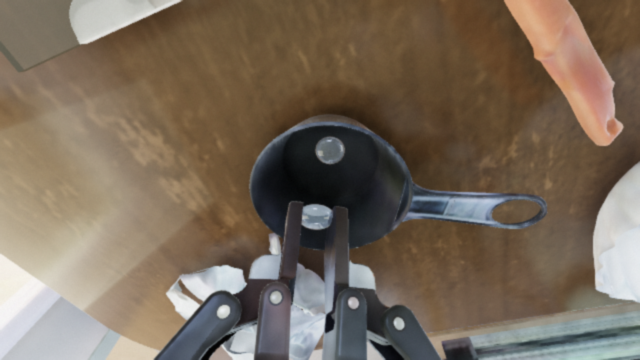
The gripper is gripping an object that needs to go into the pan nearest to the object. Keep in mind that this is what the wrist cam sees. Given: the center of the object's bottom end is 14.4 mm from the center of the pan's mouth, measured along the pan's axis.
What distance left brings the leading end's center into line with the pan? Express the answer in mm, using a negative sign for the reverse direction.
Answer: -7
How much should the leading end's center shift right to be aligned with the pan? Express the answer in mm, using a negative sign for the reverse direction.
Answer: 7
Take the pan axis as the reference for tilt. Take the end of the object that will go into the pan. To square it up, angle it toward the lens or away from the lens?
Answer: Away from the lens
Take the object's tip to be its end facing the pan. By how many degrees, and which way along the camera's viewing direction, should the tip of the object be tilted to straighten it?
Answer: 24° away from the camera
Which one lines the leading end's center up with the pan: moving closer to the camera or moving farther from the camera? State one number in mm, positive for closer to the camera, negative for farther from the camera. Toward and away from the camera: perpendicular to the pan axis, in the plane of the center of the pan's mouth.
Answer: -1
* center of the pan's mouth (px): (329, 196)
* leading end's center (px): (316, 210)
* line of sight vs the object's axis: 63 deg
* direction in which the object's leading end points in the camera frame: [0.05, -0.83, 0.55]
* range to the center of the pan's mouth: 15.4 cm
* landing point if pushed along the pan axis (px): (317, 194)
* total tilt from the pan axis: 24 deg
